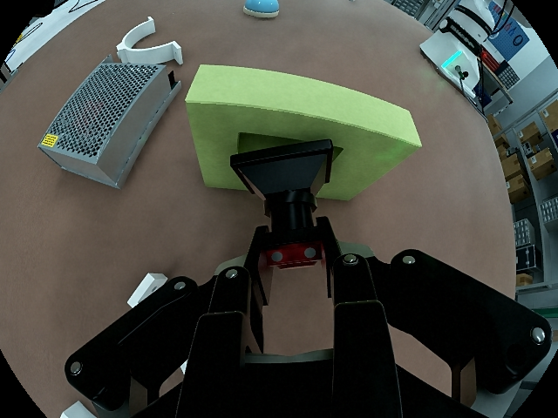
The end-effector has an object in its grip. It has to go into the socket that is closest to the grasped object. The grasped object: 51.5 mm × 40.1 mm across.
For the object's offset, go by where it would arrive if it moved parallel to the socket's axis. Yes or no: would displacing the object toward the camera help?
No

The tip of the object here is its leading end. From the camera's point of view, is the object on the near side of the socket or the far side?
The near side.

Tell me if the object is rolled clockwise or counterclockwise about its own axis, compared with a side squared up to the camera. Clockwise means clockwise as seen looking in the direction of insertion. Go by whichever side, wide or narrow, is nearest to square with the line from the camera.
Counterclockwise

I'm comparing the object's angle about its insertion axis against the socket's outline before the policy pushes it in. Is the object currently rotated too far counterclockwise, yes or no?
Yes.

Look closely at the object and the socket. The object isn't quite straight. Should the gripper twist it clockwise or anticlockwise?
clockwise

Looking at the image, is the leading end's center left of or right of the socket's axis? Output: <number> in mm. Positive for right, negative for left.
0.3
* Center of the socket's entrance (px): [284, 161]
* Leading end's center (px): [284, 164]
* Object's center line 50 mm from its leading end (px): [295, 253]
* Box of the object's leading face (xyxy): [229, 137, 331, 185]
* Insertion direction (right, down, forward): [0.02, -0.95, 0.31]
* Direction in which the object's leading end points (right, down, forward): [-0.10, -0.94, 0.32]
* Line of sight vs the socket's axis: 59°
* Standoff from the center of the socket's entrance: 4.1 mm
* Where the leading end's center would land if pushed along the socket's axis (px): [284, 158]
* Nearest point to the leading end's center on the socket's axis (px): [284, 167]
